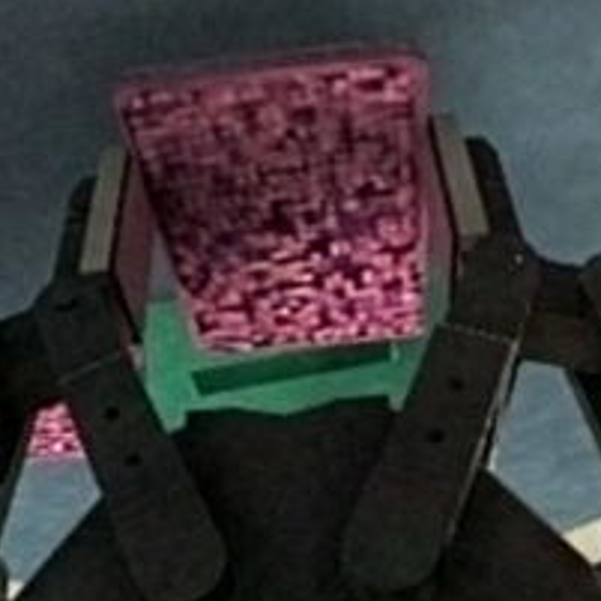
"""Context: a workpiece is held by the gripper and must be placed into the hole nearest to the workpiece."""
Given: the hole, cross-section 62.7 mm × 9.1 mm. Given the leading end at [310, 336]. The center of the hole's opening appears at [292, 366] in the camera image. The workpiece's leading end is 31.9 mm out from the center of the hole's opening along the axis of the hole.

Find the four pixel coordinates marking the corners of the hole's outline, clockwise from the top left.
[188, 371], [391, 333], [398, 359], [191, 398]
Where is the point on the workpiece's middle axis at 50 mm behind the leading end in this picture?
[289, 206]
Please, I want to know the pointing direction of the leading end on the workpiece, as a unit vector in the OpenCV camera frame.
[0.11, 0.62, 0.78]
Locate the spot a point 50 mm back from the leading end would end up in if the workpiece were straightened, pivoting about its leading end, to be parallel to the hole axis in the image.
[289, 218]
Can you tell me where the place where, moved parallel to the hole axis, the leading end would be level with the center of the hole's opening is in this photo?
[320, 391]
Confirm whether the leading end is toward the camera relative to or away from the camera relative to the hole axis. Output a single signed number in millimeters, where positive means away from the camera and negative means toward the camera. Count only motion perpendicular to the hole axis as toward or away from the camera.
-10.3
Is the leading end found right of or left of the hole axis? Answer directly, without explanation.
right
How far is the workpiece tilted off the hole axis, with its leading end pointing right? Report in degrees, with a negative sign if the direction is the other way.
-1
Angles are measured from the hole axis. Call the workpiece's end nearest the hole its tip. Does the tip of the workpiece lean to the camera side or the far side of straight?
It leans to the camera side, by 4°.
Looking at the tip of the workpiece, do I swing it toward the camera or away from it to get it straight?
Away
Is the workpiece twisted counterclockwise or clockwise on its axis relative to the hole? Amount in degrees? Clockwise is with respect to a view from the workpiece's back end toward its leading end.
clockwise, 6°
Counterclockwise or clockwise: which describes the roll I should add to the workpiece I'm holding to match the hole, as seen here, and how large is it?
Counterclockwise, 6°.
